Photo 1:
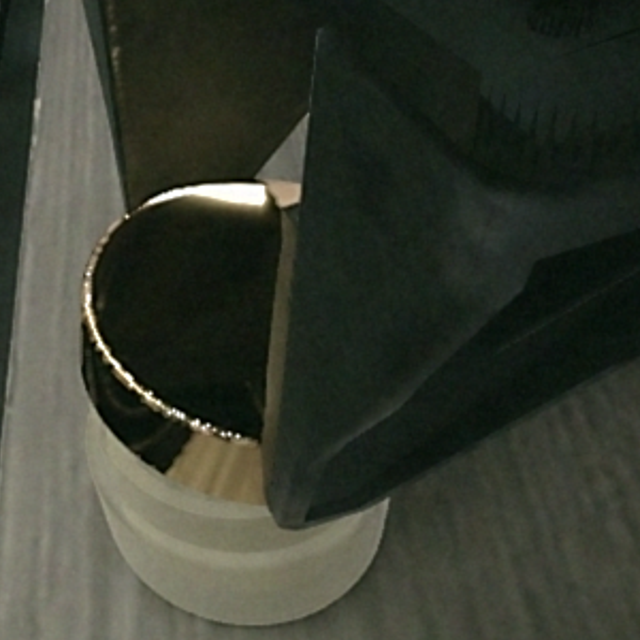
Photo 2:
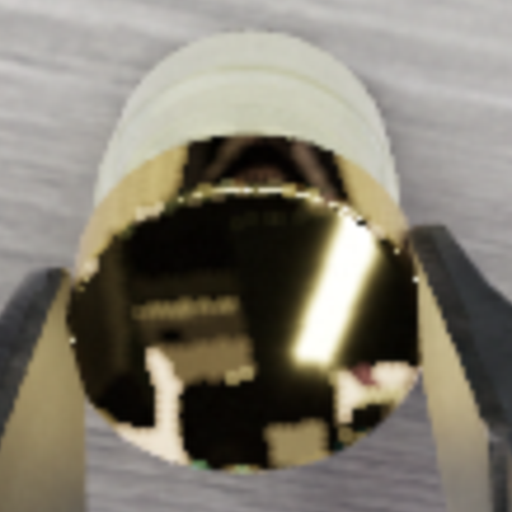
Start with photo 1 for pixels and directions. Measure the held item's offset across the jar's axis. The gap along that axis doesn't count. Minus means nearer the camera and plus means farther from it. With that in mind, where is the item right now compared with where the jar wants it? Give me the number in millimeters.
+1.5 mm

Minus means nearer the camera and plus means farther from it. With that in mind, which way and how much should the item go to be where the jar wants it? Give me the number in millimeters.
-1.5 mm

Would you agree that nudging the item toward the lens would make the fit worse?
No

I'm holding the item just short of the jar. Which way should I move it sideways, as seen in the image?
Left.

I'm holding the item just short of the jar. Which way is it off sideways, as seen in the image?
Right.

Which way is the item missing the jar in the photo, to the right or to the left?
It's missing it to the right.

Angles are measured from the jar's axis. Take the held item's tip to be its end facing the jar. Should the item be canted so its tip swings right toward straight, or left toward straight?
Right

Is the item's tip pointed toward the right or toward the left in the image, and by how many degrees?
Toward the left, 10°

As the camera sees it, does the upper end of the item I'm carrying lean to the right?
Yes

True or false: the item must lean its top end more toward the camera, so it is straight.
True
